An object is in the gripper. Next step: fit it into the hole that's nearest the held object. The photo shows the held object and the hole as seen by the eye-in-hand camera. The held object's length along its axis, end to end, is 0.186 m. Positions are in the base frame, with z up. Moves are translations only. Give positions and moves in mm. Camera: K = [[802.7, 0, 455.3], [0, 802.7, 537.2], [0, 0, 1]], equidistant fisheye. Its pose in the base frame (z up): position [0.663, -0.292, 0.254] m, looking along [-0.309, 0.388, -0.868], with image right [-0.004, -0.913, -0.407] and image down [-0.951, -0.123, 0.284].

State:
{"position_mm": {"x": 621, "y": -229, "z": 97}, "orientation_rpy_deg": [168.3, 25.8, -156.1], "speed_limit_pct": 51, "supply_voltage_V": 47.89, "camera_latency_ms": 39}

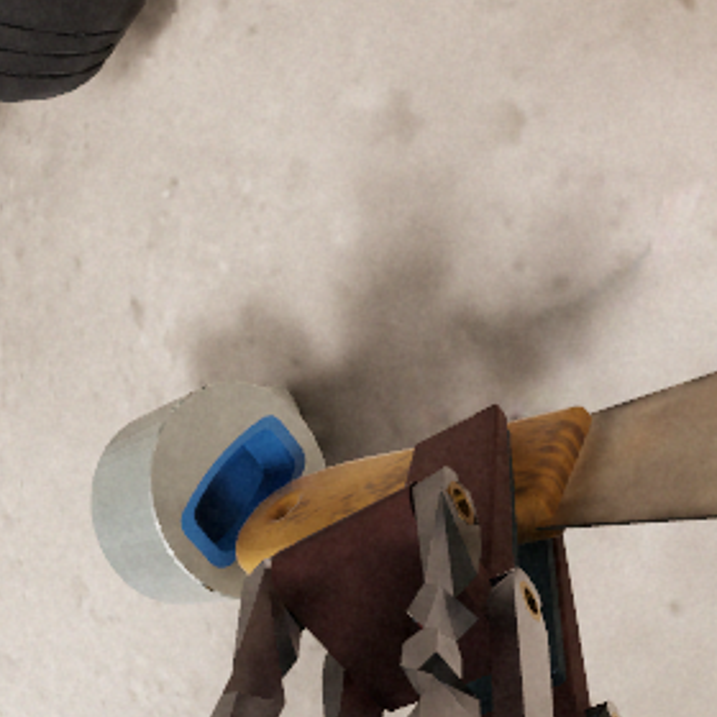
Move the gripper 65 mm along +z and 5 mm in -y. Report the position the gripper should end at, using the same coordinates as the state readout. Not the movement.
{"x": 621, "y": -234, "z": 162}
